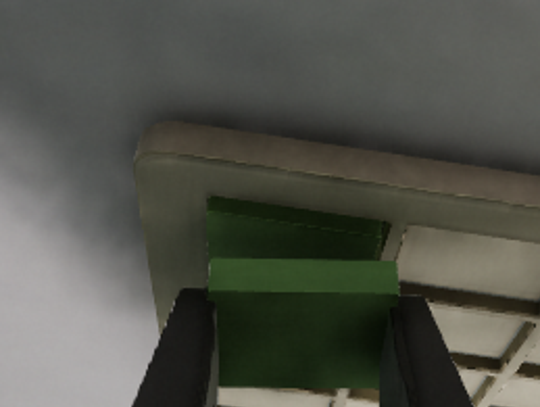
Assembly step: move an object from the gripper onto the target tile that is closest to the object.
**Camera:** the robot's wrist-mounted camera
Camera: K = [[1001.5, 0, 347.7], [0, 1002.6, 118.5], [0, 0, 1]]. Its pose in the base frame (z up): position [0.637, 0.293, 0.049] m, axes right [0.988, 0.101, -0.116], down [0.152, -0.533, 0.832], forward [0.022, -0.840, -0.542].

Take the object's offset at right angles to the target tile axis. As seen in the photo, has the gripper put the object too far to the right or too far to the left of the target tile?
It has put it too far to the right.
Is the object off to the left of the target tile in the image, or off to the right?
It's off to the right.
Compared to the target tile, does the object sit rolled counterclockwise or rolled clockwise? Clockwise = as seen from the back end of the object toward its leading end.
Counterclockwise
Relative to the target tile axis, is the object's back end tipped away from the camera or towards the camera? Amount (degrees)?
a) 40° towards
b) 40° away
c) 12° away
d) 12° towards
d
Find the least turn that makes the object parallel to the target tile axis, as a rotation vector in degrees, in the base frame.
[12, -7, 0]
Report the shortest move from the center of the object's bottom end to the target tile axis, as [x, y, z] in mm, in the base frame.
[-3.0, -5.3, 0.0]
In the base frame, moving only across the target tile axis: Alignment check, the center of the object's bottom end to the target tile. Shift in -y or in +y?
-y
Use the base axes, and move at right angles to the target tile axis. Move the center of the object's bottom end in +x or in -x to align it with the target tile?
-x
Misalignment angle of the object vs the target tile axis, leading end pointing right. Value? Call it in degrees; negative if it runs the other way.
-7
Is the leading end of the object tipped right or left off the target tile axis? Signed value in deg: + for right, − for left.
-7
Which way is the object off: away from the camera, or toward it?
toward
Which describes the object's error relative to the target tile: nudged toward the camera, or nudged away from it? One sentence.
It's nudged toward the camera.
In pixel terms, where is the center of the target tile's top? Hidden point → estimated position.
[289, 261]
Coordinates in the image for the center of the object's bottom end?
[302, 310]
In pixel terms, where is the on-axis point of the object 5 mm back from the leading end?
[301, 341]
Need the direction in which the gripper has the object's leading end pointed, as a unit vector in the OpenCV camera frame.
[-0.02, -0.72, 0.69]
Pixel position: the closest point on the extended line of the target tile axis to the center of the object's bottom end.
[279, 321]
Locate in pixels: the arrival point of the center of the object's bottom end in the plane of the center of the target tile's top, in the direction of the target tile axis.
[311, 249]
